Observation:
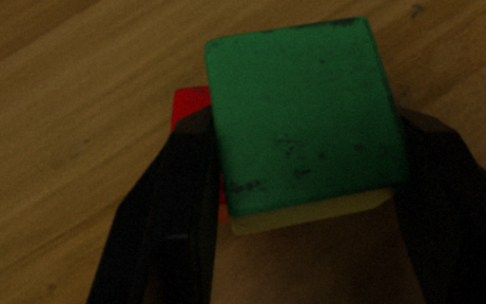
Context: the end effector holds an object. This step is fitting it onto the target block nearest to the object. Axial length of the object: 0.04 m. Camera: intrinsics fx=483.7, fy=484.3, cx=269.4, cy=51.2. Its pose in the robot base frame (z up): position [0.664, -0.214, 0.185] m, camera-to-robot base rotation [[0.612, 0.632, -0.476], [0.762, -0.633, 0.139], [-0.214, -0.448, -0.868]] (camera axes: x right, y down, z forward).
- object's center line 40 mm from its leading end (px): [305, 104]
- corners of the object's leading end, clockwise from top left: [212, 99], [340, 77], [376, 208], [233, 237]

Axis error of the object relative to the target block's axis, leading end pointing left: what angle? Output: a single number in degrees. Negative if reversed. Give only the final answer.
15

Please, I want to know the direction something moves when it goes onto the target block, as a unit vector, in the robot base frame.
[0.00, 0.00, -1.00]
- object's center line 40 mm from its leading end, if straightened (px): [258, 102]

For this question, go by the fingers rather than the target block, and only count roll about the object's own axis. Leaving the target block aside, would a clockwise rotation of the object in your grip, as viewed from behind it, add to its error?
No

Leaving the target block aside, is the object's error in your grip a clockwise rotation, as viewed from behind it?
No

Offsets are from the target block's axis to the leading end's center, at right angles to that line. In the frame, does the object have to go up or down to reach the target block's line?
It has to go up in the frame.

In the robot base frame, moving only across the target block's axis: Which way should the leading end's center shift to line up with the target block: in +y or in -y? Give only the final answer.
-y

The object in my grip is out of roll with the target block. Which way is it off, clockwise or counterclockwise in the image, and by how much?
Counterclockwise, by 10°.

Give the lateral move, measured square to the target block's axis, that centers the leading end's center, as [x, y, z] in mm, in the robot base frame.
[-19.9, -12.8, 0.0]
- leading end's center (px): [291, 151]
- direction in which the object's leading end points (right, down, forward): [-0.04, 0.44, 0.90]
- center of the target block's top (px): [225, 139]
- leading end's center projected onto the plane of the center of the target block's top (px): [295, 158]

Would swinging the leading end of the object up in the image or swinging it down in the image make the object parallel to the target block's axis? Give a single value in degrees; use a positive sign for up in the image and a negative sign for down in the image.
-1
